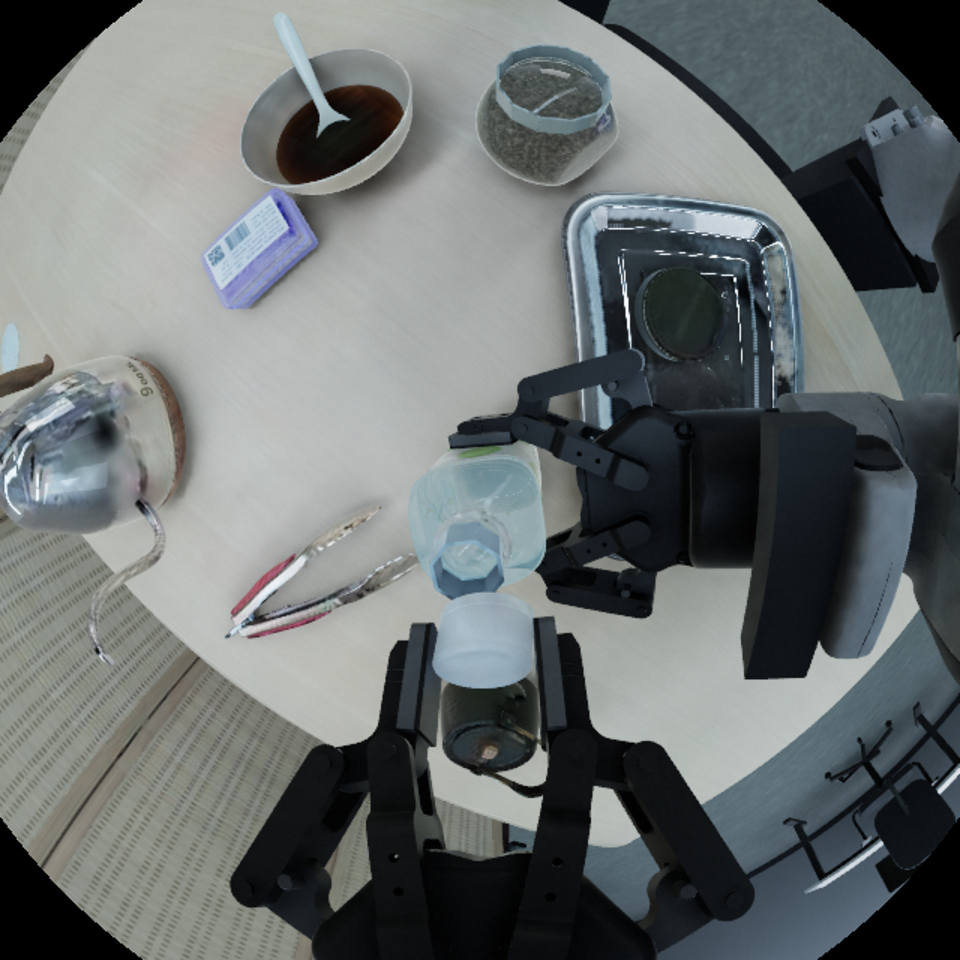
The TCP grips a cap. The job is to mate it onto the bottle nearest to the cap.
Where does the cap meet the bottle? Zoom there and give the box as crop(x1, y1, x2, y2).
crop(390, 520, 600, 730)
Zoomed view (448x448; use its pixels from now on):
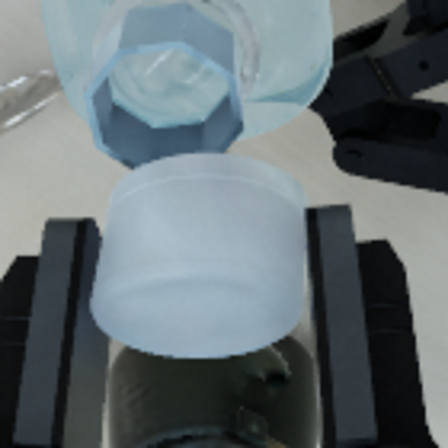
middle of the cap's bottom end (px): [208, 209]
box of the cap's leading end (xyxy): [108, 151, 307, 257]
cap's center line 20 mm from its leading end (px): [207, 320]
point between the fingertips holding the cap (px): [203, 275]
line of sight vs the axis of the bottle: 30°
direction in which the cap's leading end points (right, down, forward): [0.02, -0.62, 0.79]
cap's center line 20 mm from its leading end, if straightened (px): [206, 290]
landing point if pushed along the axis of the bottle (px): [209, 167]
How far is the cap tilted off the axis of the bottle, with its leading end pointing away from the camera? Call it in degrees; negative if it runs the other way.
-22
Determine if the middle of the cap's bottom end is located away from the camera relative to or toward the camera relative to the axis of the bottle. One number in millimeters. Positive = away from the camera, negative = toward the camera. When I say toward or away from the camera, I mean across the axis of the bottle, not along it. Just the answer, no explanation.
10.5
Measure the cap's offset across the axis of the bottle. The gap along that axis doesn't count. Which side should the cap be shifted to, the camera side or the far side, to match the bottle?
The camera side, 10.5 mm.
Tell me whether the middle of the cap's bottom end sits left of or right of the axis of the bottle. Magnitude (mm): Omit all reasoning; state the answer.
right, 8.2 mm
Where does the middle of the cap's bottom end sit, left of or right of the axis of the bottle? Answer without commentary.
right
